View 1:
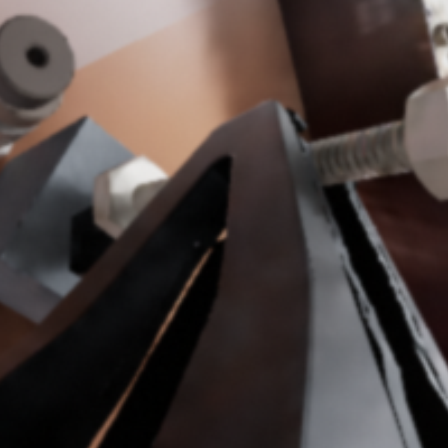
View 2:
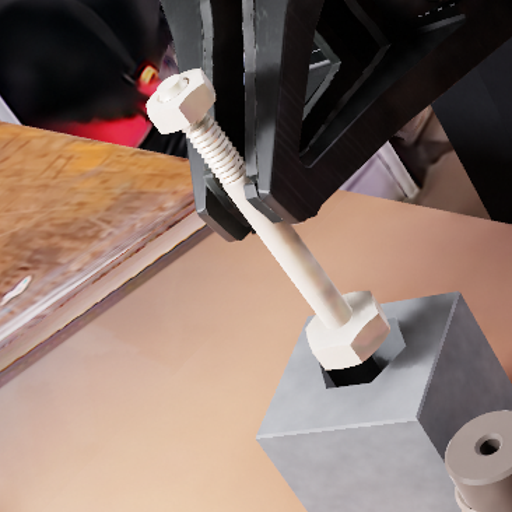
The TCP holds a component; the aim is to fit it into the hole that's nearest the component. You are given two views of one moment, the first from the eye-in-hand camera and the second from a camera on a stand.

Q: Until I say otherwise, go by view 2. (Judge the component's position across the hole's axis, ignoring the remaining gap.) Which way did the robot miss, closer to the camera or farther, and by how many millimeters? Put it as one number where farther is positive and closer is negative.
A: -7.7 mm
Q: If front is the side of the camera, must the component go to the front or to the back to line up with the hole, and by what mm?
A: To the back, 7.7 mm.
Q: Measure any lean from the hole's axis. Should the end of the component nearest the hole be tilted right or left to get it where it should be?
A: left
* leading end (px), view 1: [125, 203]
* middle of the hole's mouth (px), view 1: [110, 245]
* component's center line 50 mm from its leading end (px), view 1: [355, 156]
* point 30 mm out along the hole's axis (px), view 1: [200, 234]
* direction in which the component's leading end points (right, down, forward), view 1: [-0.60, 0.08, 0.80]
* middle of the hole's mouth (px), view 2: [361, 352]
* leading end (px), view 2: [355, 340]
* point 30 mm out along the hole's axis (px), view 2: [292, 243]
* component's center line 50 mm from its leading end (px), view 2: [216, 150]
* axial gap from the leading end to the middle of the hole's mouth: 8.4 mm
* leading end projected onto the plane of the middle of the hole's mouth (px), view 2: [374, 370]
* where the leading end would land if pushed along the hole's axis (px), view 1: [105, 208]
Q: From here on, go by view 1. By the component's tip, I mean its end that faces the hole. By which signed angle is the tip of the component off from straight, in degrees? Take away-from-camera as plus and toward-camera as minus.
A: -3°
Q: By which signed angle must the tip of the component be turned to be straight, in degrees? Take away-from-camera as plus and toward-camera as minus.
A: +3°
